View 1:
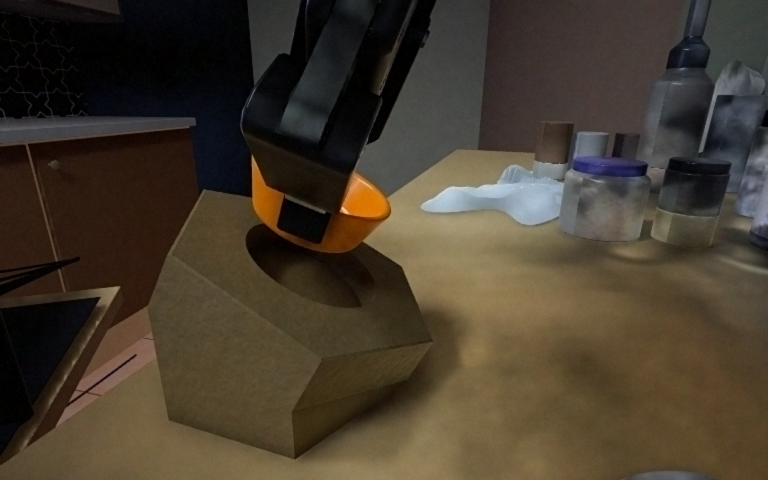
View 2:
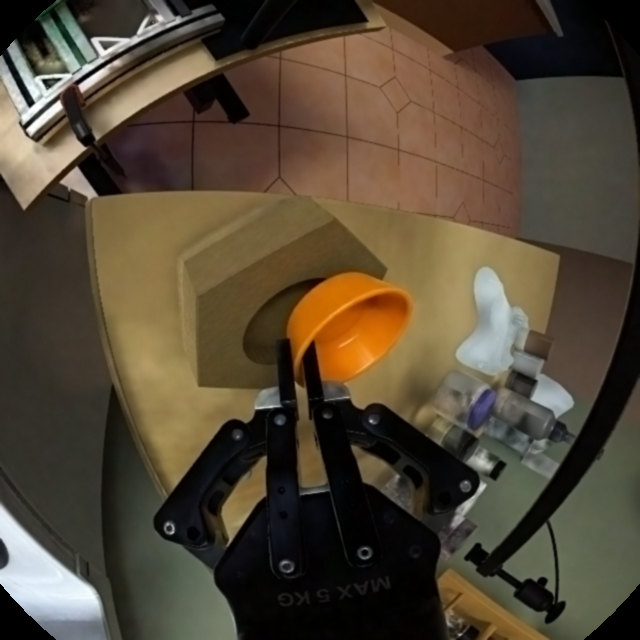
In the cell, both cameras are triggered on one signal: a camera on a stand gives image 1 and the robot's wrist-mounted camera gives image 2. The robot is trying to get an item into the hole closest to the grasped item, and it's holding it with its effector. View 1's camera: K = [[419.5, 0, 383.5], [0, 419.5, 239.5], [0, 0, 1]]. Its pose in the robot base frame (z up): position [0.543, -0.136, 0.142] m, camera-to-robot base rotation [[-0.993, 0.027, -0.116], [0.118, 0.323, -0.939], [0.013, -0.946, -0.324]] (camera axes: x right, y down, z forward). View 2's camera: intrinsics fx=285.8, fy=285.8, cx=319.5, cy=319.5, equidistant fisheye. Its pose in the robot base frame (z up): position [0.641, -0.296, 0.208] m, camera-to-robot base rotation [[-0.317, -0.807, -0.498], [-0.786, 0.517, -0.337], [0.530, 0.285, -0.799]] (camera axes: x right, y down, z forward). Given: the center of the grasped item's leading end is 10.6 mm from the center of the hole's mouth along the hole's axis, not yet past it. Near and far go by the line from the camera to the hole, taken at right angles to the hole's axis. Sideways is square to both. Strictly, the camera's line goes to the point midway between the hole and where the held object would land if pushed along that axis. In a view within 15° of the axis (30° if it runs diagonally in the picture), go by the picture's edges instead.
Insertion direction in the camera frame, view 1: [-0.47, 0.82, 0.33]
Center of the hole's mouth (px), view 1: [314, 261]
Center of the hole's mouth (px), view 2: [297, 325]
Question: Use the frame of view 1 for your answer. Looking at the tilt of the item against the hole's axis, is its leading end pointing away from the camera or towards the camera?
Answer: Away
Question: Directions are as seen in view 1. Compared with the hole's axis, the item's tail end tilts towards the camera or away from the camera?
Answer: Towards
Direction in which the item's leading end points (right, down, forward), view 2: [-0.49, -0.67, 0.56]
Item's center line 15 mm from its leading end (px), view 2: [345, 330]
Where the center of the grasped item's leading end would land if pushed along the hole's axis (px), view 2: [322, 301]
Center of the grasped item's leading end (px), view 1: [306, 222]
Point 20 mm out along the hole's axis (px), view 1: [330, 230]
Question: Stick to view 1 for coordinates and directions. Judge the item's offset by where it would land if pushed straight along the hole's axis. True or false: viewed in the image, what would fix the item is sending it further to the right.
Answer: True
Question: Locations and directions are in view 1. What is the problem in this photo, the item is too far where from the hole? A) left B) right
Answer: A
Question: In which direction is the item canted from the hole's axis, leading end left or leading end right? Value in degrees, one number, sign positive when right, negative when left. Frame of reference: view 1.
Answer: 2
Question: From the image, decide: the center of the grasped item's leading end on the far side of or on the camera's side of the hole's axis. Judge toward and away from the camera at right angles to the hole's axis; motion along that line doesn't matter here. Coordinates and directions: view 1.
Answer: Far side
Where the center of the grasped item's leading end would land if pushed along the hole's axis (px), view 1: [298, 238]
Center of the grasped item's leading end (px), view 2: [332, 312]
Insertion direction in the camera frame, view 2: [-0.53, -0.67, 0.52]
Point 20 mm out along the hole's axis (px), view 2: [314, 349]
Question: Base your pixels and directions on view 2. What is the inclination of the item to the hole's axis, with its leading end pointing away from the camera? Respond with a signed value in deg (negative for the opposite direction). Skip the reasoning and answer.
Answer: 3
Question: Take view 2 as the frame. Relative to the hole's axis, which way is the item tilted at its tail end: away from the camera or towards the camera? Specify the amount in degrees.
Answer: 3° towards
